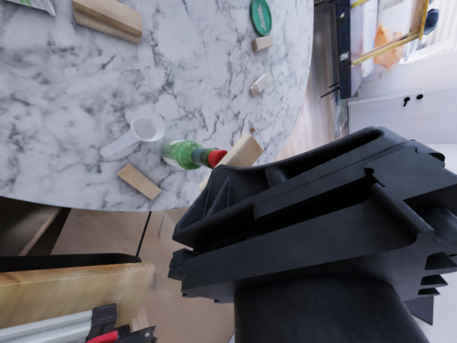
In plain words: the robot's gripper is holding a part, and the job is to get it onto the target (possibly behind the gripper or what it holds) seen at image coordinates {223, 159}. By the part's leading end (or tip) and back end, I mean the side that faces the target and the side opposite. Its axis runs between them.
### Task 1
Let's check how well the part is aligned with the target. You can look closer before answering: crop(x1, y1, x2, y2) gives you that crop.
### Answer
crop(170, 90, 290, 210)
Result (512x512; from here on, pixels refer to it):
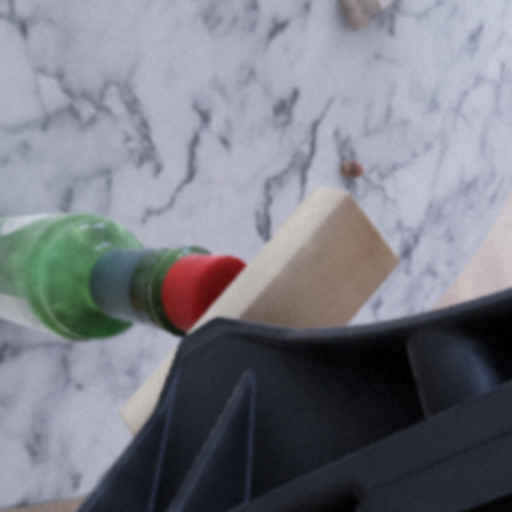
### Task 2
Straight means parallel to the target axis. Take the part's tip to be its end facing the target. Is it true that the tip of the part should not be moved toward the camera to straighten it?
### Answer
No
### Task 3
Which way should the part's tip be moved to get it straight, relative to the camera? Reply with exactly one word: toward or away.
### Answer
toward
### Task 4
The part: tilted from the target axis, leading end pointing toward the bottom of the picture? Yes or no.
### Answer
no
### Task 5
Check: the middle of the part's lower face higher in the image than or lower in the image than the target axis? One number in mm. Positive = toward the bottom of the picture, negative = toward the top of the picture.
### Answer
6.8
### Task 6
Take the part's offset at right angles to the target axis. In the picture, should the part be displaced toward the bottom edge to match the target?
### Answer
No
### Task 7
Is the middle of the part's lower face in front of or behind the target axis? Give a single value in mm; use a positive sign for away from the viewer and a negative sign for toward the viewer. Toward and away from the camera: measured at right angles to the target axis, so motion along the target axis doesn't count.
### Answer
-0.6
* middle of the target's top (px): (227, 297)
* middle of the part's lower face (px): (249, 327)
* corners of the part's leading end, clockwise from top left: (315, 185), (367, 252), (185, 464), (116, 412)
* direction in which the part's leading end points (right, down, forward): [-0.44, -0.29, 0.85]
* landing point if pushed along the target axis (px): (222, 322)
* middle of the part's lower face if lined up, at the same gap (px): (255, 301)
